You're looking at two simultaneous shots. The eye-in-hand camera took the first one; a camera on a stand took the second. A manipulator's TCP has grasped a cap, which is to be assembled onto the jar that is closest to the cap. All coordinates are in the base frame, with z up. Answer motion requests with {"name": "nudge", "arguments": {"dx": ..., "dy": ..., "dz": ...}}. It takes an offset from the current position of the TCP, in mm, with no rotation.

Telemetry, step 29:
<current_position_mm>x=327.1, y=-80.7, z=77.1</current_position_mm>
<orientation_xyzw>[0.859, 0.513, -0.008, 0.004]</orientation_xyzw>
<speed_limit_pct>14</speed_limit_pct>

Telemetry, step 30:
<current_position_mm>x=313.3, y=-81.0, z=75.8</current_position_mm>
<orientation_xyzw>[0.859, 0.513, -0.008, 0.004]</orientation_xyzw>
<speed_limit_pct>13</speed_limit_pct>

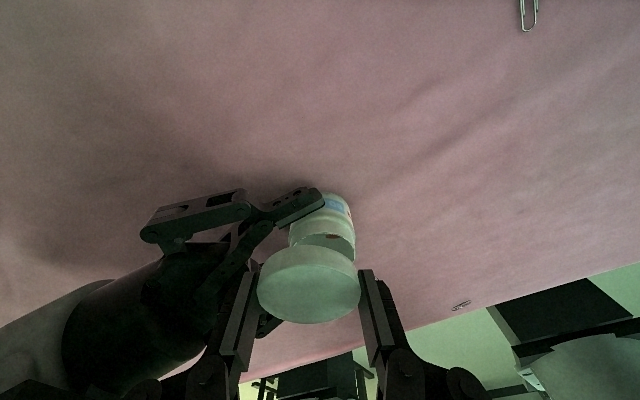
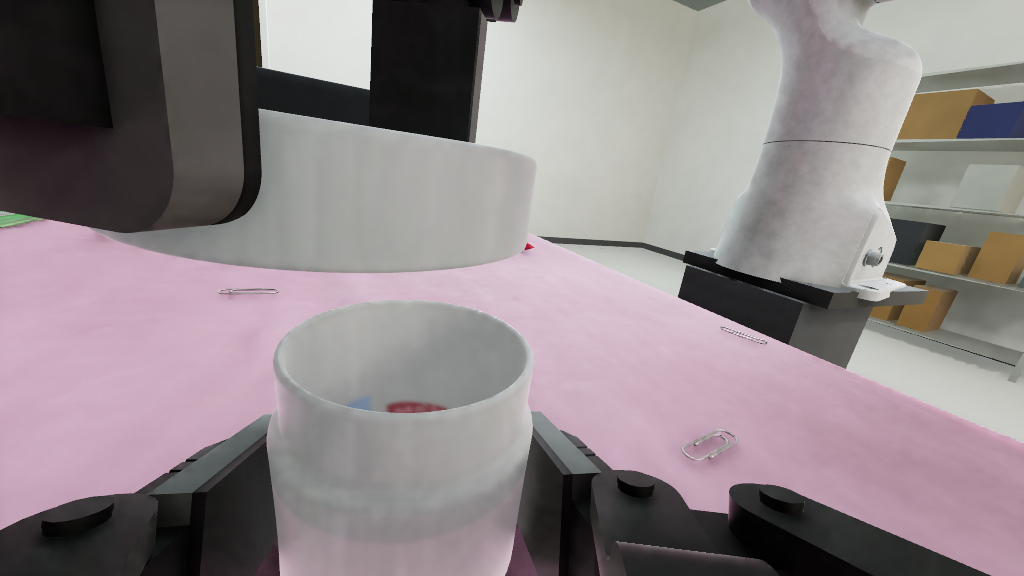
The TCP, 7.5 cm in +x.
{"name": "nudge", "arguments": {"dx": 75.0, "dy": 0.0, "dz": 0.0}}

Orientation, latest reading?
[0.859, 0.513, -0.008, 0.004]

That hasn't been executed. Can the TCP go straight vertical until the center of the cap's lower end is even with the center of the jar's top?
{"name": "nudge", "arguments": {"dx": 0.0, "dy": 0.0, "dz": -21.5}}
